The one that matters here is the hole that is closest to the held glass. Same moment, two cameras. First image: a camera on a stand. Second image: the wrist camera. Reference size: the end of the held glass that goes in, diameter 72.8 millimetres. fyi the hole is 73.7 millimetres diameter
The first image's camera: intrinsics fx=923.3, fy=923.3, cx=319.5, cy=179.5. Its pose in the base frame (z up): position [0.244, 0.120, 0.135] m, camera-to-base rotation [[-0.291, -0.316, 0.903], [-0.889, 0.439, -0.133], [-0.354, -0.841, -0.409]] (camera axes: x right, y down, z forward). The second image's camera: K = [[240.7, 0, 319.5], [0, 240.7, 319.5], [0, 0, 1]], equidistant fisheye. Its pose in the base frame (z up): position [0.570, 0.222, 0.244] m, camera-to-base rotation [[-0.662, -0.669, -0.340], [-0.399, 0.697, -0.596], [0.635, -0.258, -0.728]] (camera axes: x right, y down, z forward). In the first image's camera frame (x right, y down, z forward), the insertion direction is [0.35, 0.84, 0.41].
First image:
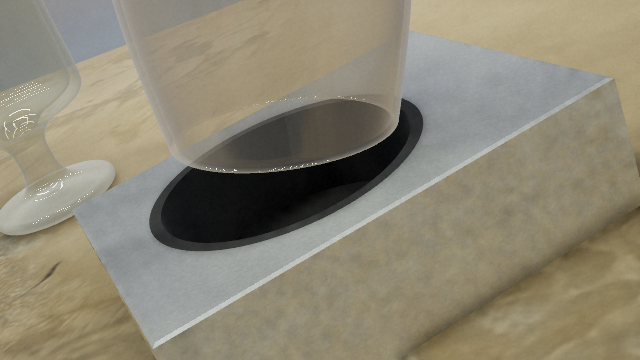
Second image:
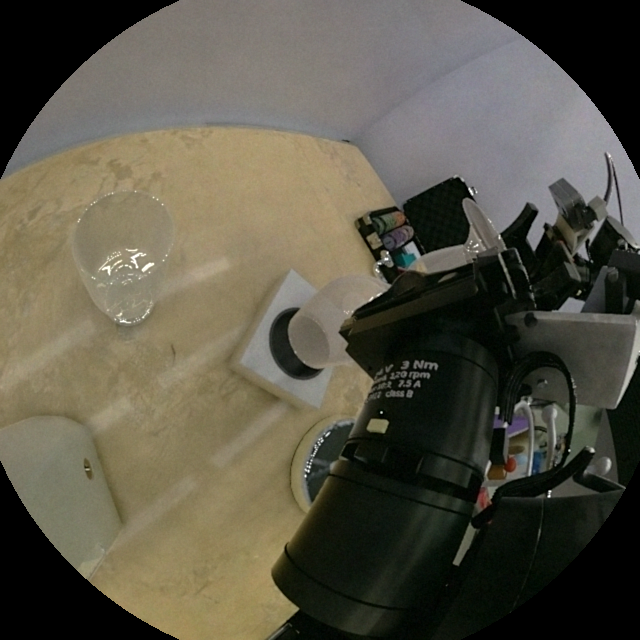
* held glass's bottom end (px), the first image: (284, 132)
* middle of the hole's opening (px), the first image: (283, 164)
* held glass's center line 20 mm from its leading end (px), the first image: (274, 60)
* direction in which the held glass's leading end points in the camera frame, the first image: [0.12, 0.93, 0.35]
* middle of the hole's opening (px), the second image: (301, 343)
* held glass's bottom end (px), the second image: (310, 340)
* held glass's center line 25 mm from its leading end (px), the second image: (327, 331)
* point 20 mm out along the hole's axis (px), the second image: (313, 339)
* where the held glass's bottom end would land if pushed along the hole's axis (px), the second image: (305, 342)
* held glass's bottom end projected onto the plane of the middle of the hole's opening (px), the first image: (297, 163)
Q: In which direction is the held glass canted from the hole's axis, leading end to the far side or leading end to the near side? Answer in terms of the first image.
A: near side
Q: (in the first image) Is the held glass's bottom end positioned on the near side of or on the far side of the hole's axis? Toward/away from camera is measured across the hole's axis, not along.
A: near side
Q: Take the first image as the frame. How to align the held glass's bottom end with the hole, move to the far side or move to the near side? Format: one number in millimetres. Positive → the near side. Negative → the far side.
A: -2.8
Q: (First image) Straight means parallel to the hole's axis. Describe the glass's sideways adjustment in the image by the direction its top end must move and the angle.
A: Left, 15°
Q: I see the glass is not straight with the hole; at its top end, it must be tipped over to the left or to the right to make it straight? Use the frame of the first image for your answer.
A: It must be tipped to the left.
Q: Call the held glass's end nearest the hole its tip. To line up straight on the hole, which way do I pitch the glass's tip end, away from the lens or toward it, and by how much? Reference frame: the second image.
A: Away from the lens, 12°
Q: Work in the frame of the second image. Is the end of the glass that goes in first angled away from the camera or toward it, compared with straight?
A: toward
